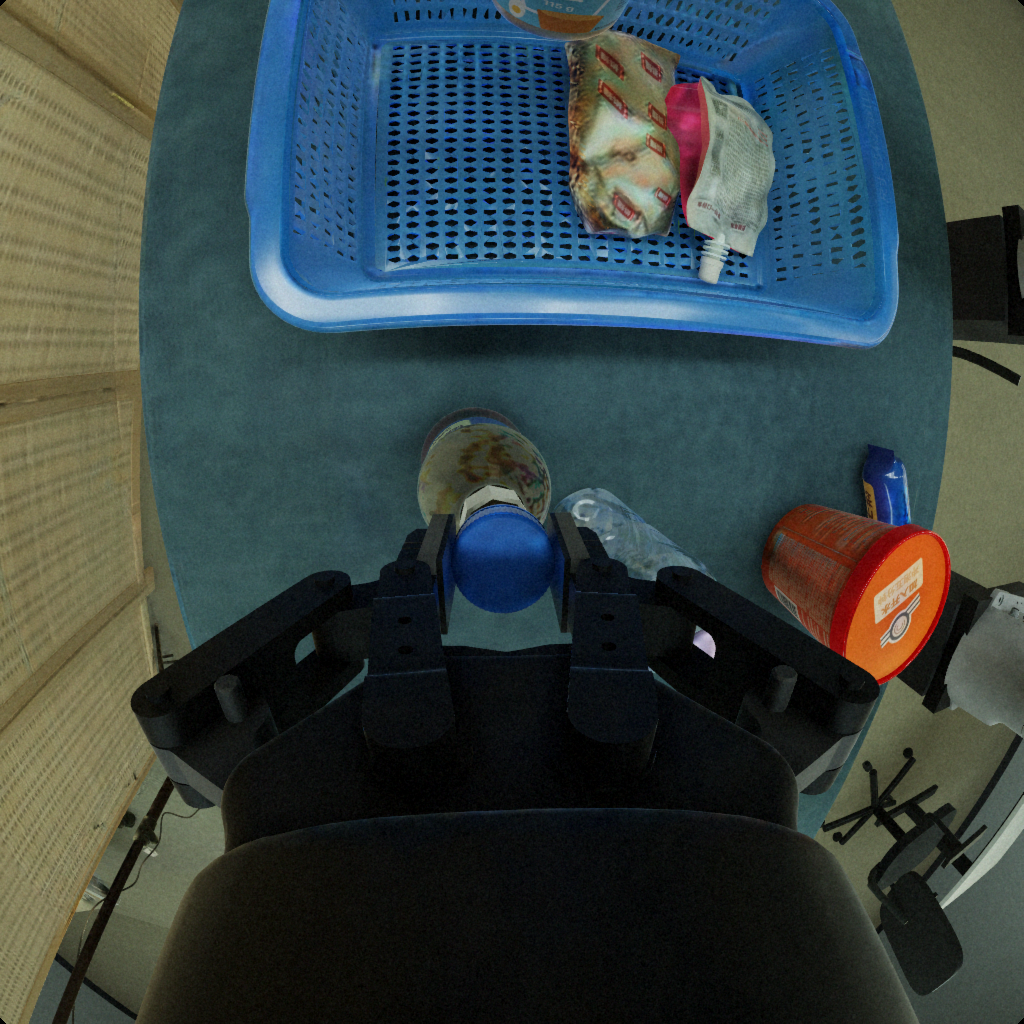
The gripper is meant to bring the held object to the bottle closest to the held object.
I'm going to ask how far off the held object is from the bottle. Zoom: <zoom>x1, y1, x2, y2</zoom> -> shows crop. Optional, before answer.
<zoom>400, 460, 590, 650</zoom>
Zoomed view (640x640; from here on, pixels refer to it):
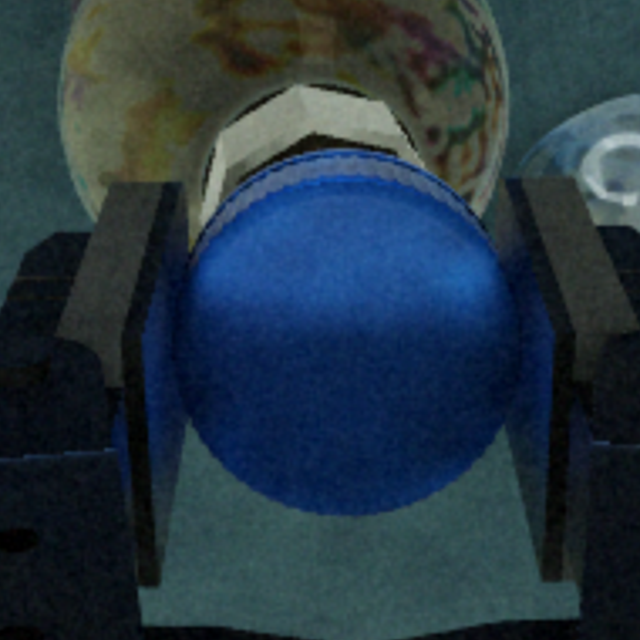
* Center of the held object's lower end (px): (343, 311)
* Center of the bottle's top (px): (328, 238)
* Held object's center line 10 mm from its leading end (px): (346, 333)
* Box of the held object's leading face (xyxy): [180, 149, 505, 467]
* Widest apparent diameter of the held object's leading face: 327 px
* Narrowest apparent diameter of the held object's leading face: 318 px
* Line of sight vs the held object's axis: 11.4°
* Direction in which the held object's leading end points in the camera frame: [-0.04, -0.12, 0.99]
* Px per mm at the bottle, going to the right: 10.0
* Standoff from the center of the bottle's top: 13 mm
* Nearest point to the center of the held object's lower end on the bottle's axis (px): (343, 282)
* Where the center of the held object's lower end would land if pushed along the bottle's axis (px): (328, 265)

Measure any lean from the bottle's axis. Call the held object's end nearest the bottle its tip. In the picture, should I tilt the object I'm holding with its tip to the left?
Yes

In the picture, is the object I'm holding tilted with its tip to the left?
No

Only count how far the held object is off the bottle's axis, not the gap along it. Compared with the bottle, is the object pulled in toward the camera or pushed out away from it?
Pushed out

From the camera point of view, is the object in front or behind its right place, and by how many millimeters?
Behind, 3 mm

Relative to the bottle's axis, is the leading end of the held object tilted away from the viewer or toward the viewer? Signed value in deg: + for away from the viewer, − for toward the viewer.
10.6

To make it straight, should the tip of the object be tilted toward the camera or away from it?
The tip should be tilted 10.6° toward the camera.
